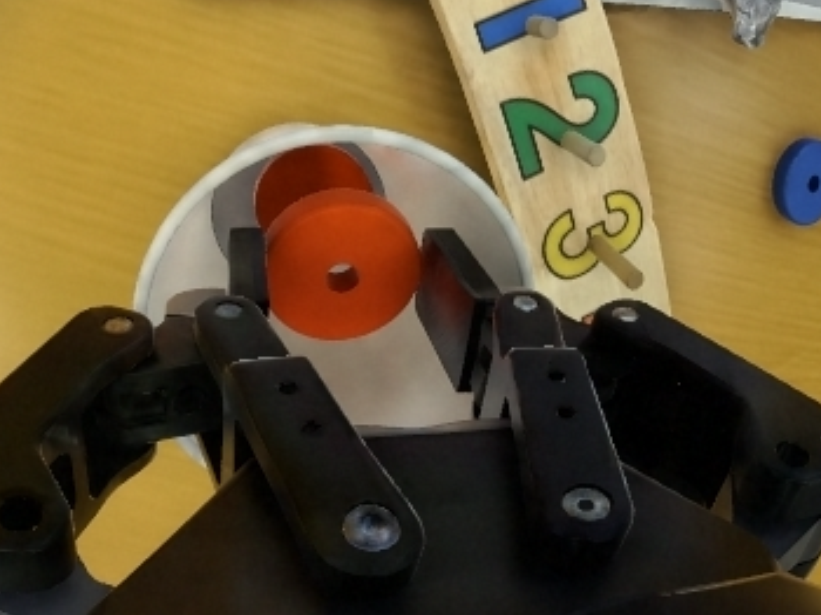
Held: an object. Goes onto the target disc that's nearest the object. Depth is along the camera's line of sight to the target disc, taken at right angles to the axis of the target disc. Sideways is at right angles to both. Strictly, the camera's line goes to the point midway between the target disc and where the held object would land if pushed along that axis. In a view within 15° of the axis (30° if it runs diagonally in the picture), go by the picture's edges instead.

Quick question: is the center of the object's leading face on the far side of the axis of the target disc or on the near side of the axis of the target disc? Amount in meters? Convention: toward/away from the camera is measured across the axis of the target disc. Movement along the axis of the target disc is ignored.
near side, 0.0021 m

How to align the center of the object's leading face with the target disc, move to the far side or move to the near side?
far side

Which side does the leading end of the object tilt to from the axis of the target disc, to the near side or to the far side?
near side

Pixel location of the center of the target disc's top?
(314, 205)

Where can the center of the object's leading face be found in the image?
(337, 256)

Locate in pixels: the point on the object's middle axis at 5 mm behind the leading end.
(339, 267)

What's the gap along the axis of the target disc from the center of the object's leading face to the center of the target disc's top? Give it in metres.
Can't tell exactly from this far: roughly 0.0440 to 0.0680 m. A closer look would settle it.

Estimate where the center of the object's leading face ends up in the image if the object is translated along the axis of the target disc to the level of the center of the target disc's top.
(313, 198)

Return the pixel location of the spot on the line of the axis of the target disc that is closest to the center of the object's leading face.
(339, 264)

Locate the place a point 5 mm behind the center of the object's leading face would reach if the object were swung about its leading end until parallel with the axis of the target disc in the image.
(340, 263)

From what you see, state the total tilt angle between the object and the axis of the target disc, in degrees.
12°

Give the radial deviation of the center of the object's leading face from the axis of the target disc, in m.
0.0022 m
